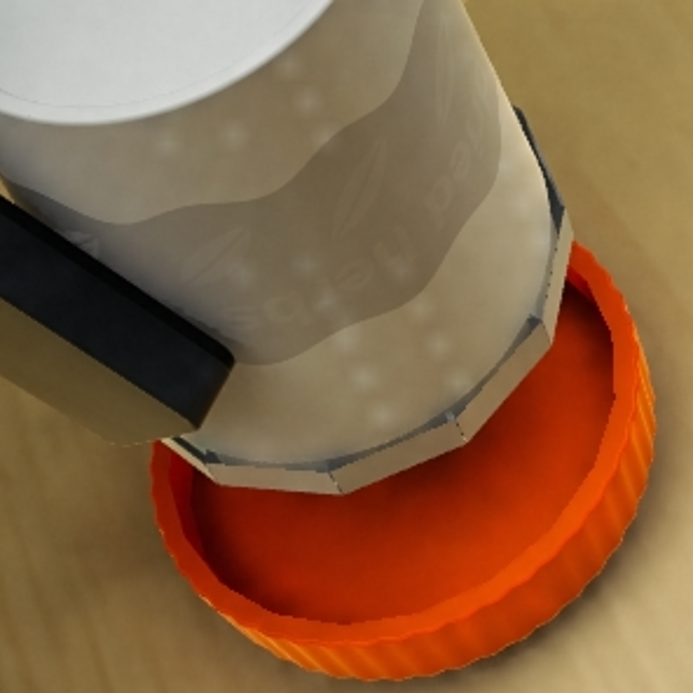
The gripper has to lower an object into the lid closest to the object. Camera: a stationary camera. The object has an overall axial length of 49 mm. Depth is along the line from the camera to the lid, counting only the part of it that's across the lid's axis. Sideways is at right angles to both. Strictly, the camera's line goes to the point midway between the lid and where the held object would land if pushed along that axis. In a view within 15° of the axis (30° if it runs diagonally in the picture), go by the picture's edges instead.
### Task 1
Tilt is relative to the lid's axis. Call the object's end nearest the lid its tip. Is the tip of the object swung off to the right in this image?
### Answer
No.
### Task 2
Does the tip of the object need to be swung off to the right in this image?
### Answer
Yes.
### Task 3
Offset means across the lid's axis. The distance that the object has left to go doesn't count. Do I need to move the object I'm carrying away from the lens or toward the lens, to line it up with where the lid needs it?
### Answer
I need to move it toward the lens.
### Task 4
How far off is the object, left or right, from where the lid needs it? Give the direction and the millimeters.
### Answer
2.9 mm right
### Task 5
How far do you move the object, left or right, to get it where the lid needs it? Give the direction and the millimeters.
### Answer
2.9 mm left
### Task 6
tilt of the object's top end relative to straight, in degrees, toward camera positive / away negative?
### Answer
+6°
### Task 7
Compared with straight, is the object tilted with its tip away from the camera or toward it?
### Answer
It's tilted with its tip away from the camera.
